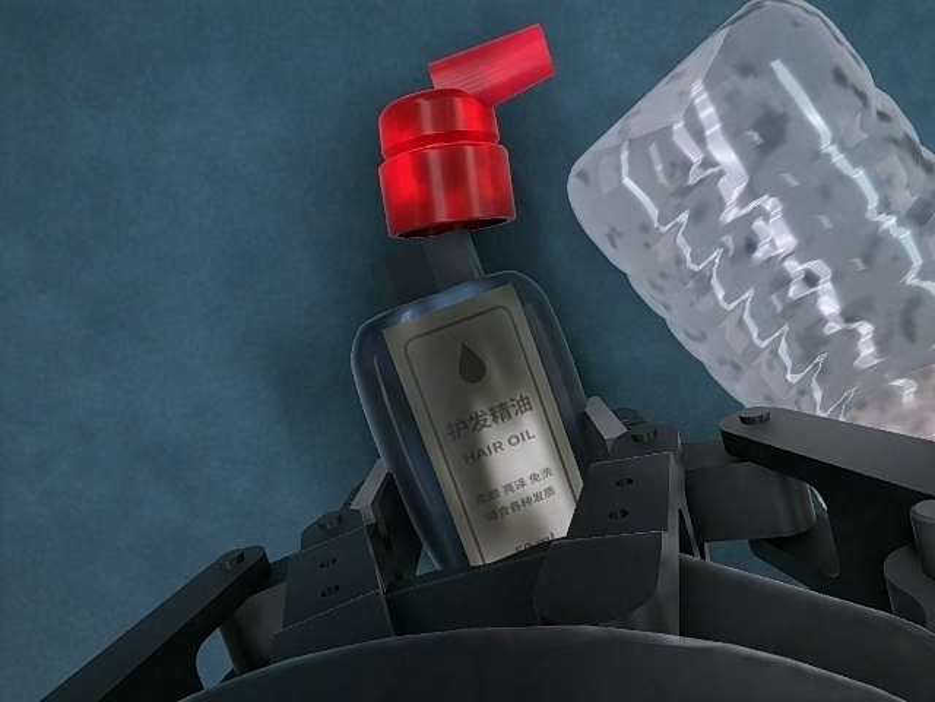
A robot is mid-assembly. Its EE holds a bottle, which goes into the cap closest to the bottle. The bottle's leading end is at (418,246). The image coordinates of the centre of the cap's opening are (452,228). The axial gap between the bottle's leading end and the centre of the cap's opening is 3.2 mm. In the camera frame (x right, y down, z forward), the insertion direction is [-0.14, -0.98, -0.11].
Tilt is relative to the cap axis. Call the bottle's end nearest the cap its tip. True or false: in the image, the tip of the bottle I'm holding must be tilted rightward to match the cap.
True
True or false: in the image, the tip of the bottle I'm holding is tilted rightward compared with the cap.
False
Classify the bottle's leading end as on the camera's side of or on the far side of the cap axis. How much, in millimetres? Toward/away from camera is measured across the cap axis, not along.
Unclear from this view: probably between 2.0 mm to the camera's side and 13.0 mm to the far side. I'd look again from closer, or from another side.
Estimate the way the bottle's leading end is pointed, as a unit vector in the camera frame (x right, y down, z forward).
[-0.34, -0.93, -0.11]
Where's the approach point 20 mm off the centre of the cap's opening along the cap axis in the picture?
(464,309)
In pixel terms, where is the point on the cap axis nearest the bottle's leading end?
(454,241)
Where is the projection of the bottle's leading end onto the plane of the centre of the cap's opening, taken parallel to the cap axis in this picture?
(416,233)
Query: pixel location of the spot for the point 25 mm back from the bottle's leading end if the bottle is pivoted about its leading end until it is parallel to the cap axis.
(433,346)
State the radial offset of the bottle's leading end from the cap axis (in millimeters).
9.1
